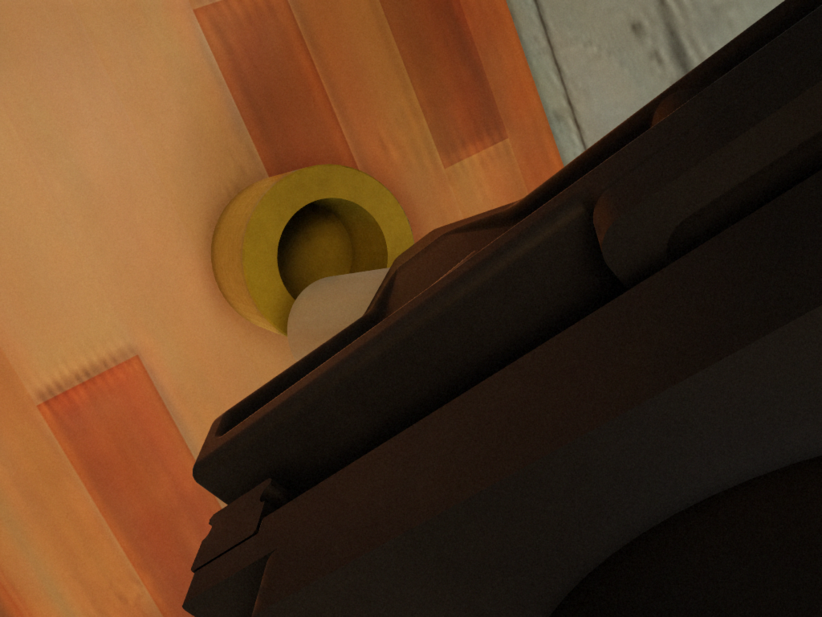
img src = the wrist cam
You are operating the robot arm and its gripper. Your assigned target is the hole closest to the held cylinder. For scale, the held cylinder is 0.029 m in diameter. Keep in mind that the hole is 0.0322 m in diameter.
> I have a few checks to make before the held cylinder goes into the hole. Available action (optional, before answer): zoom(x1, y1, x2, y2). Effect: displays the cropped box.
zoom(180, 110, 580, 510)
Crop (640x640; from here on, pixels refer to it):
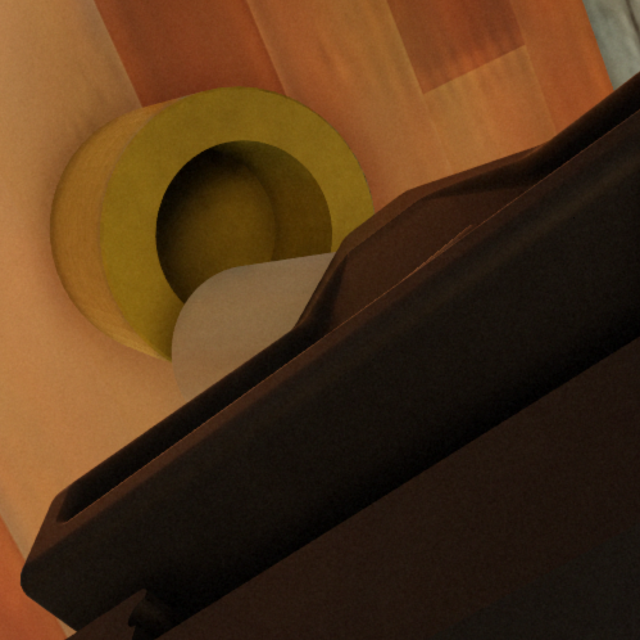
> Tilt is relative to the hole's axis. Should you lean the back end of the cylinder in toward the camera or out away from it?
toward
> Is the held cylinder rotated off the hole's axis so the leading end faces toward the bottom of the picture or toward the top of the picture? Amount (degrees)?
7 degrees down
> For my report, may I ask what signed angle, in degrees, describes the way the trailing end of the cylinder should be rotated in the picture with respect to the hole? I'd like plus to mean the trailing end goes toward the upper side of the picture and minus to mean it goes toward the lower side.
-7°
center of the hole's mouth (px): (247, 235)
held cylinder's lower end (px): (251, 351)
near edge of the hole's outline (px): (157, 216)
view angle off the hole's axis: 21 degrees
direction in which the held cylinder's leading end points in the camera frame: [-0.50, 0.02, 0.86]
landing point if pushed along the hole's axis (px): (242, 348)
